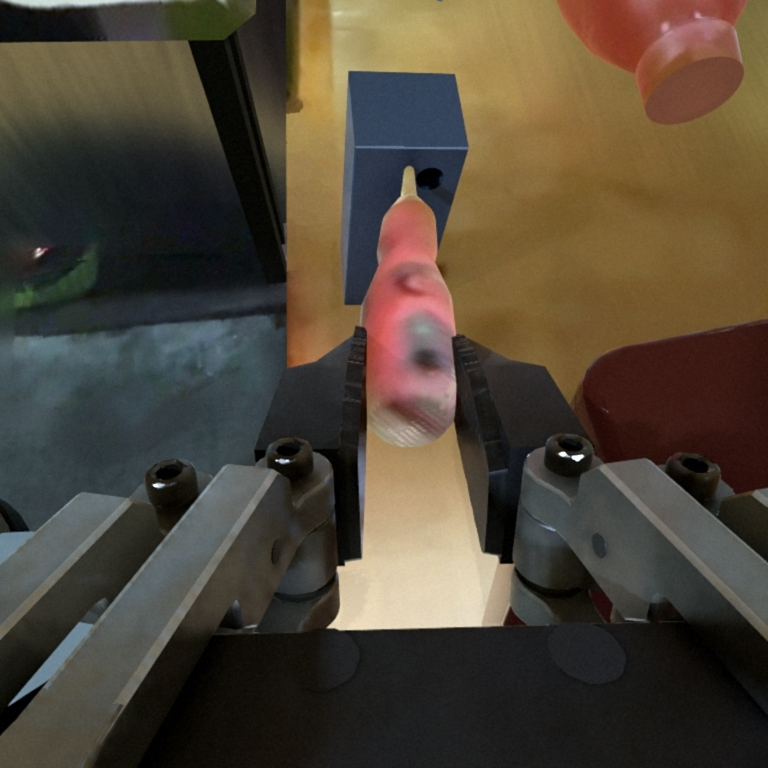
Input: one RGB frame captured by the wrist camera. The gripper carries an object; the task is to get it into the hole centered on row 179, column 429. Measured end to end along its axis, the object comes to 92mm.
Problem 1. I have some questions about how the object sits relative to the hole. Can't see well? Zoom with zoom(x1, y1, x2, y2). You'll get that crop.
zoom(290, 110, 460, 280)
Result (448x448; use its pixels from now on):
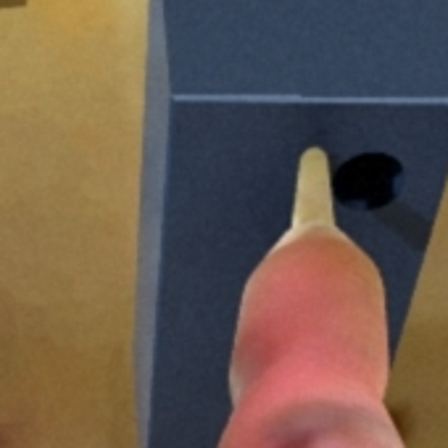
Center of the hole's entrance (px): (368, 182)
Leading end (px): (313, 162)
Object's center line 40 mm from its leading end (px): (318, 394)
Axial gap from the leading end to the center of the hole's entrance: 1.6 mm
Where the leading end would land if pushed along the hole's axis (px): (312, 151)
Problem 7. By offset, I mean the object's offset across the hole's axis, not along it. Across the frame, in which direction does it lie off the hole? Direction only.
left
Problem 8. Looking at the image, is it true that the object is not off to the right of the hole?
Yes
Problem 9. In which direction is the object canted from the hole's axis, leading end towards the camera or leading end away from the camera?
Away
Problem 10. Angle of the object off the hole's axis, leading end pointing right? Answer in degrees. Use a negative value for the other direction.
3
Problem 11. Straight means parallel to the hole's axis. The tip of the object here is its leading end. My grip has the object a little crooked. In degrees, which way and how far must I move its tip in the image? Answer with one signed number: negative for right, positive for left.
3°
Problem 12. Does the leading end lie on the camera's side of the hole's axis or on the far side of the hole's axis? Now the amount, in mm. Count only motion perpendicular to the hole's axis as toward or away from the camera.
Camera's side, 6.5 mm
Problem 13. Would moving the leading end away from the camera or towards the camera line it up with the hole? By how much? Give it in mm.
Away, 6.5 mm
